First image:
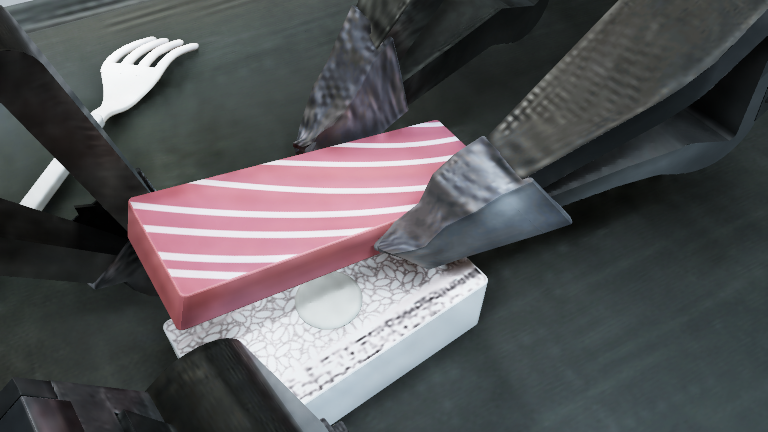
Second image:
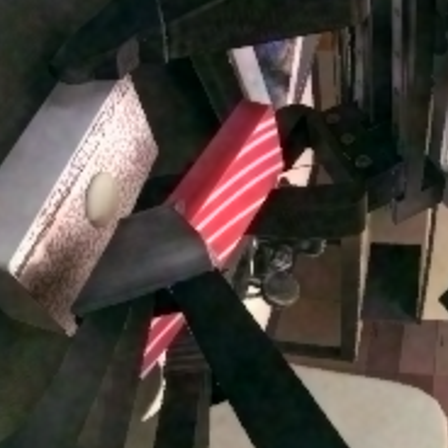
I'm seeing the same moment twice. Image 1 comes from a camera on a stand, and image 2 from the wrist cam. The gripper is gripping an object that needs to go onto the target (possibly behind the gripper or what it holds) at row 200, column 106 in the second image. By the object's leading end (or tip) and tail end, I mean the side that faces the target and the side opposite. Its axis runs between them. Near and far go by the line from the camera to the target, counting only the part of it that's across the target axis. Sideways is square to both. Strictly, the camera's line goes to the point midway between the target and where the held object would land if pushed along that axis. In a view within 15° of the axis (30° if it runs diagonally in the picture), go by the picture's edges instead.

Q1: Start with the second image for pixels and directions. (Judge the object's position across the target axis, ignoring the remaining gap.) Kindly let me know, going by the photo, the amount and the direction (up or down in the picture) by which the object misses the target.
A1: Down, 4.3 mm

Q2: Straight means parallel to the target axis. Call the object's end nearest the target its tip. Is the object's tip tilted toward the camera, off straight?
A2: No.

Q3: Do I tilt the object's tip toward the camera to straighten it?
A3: Yes.

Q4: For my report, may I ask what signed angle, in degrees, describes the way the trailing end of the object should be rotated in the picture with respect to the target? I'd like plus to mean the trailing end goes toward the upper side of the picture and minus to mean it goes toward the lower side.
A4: +11°

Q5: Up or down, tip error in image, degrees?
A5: Up 11°

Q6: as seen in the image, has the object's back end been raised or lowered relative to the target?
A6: it's been lowered.
